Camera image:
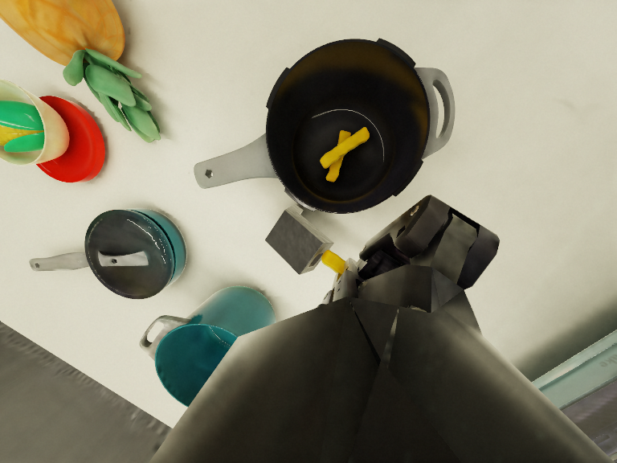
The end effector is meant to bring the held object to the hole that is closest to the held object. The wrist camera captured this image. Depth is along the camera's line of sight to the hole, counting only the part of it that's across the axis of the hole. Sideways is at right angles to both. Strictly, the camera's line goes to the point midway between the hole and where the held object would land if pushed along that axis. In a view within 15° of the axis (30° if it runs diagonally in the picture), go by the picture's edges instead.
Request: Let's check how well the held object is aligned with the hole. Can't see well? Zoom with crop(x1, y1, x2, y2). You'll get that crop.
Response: crop(260, 200, 360, 300)
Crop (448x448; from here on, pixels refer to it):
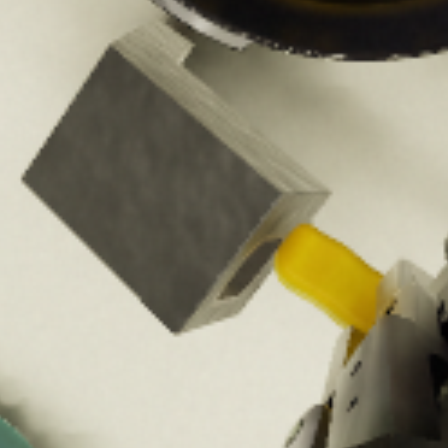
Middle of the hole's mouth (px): (250, 268)
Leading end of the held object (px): (283, 240)
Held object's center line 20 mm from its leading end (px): (365, 306)
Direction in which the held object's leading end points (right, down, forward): [-0.76, -0.59, 0.27]
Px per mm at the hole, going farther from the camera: 1.2
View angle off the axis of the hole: 76°
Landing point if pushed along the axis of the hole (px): (274, 232)
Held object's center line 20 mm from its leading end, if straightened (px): (361, 309)
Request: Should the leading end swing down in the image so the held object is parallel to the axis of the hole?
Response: No
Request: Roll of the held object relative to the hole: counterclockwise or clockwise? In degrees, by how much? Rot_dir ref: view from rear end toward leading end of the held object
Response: Clockwise, 25°
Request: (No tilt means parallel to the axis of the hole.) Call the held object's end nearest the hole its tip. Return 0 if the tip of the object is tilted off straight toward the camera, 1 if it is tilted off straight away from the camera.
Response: 0
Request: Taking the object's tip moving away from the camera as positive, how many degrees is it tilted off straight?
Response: -5°
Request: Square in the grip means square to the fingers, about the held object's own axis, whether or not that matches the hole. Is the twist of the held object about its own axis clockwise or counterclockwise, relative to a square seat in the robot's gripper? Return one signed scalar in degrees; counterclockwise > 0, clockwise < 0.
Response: -25
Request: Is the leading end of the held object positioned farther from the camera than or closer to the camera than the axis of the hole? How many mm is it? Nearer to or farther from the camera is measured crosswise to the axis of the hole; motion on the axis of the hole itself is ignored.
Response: Hard to tell from this view: somewhere between 13 mm closer and 0 mm. A closer look or another angle would help.
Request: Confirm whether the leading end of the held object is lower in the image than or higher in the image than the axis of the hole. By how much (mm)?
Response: Higher, 9 mm
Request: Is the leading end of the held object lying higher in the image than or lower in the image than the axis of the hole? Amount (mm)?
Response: Higher, 9 mm
